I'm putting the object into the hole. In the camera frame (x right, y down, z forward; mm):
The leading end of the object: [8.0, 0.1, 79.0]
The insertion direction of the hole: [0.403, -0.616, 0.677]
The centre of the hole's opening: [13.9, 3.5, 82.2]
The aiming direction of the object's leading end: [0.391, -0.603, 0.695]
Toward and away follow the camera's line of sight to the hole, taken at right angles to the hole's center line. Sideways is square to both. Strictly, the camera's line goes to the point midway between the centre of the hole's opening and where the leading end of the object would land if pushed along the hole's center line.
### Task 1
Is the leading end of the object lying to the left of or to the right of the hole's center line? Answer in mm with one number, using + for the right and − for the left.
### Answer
-6.3
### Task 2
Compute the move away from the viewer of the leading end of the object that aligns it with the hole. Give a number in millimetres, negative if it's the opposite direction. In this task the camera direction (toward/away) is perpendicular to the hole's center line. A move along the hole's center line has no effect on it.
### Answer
3.3
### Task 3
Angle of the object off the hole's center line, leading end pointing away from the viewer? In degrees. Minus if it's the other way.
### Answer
1
